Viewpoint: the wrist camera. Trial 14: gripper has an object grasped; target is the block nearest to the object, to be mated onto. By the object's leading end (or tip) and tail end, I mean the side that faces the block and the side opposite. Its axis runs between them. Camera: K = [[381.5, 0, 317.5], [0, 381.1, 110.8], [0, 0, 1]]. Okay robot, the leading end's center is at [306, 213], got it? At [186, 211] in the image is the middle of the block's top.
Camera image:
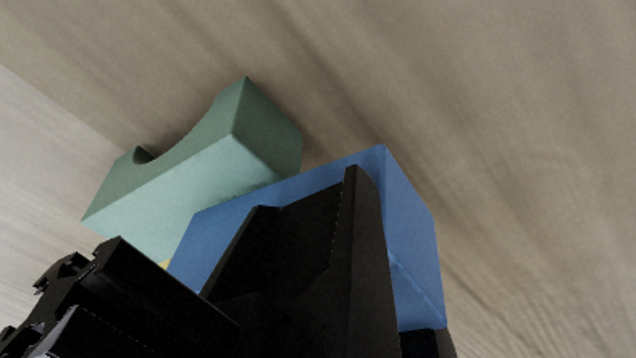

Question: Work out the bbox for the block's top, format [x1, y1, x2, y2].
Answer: [76, 133, 302, 267]
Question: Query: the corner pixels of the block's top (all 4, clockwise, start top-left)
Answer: [76, 223], [230, 133], [302, 197], [154, 267]
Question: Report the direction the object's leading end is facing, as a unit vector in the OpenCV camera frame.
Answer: [0.14, -0.58, 0.80]
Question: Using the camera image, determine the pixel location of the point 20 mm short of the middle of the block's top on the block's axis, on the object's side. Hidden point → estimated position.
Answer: [165, 276]
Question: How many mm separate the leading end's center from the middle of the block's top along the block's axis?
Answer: 5.0 mm
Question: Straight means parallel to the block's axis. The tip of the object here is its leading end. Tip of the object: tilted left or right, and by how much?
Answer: Right by 9°
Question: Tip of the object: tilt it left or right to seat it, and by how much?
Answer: Left by 9°
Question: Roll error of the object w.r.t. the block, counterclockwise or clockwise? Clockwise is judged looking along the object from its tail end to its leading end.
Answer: Clockwise
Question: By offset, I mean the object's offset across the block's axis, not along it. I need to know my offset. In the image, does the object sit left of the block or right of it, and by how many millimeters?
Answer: Right of it, 33.1 mm
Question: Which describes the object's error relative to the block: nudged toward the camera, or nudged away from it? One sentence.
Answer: It's nudged toward the camera.
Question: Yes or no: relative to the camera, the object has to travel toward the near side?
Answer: No
